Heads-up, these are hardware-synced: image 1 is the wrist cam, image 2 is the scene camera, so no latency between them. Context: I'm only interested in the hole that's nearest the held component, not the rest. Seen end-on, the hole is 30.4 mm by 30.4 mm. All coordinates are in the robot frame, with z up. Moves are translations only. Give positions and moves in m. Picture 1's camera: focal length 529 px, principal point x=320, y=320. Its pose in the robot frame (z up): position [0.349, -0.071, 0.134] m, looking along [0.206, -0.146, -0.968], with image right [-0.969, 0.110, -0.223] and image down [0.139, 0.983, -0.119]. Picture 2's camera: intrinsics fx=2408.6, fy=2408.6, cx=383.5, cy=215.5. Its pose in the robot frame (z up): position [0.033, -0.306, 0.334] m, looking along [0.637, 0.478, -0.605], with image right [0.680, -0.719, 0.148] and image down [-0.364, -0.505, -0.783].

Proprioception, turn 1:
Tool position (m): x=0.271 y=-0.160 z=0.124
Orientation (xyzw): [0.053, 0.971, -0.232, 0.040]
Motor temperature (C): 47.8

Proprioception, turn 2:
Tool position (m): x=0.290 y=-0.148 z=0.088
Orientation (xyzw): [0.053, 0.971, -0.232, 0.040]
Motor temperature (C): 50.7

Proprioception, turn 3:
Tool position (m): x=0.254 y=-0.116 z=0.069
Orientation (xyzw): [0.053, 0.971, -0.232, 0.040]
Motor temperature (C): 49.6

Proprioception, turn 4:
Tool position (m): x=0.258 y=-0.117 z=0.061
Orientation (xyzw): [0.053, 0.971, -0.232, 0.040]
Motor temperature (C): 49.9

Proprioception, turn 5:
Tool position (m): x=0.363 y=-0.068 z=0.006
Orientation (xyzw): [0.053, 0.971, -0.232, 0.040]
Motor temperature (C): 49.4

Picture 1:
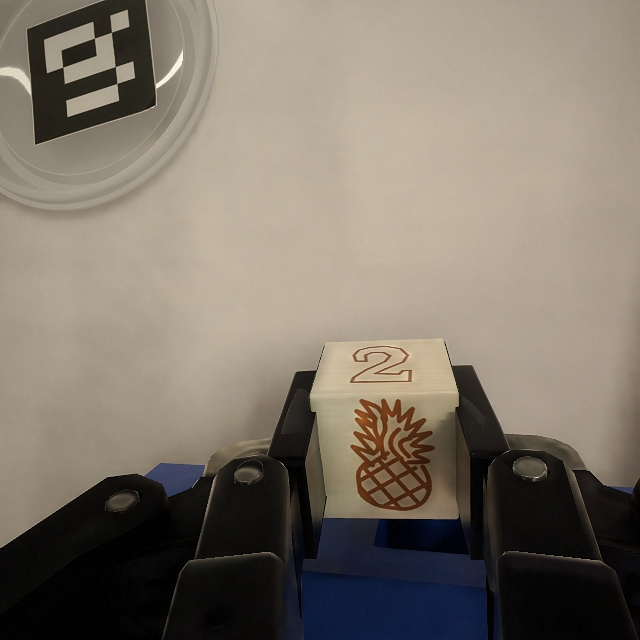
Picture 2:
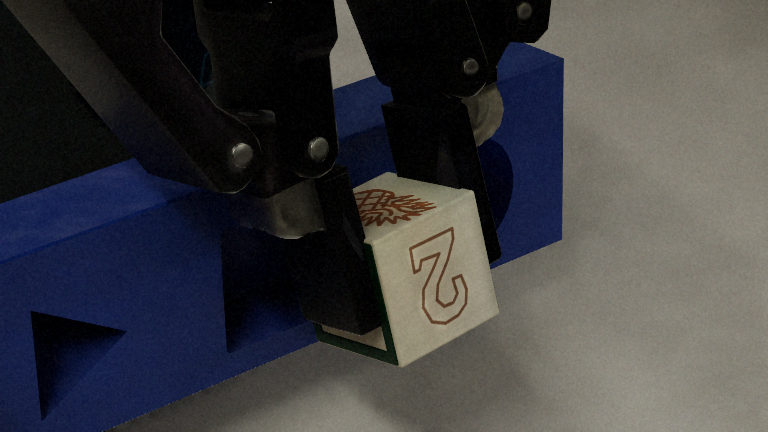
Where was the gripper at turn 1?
x=0.271 y=-0.160 z=0.124
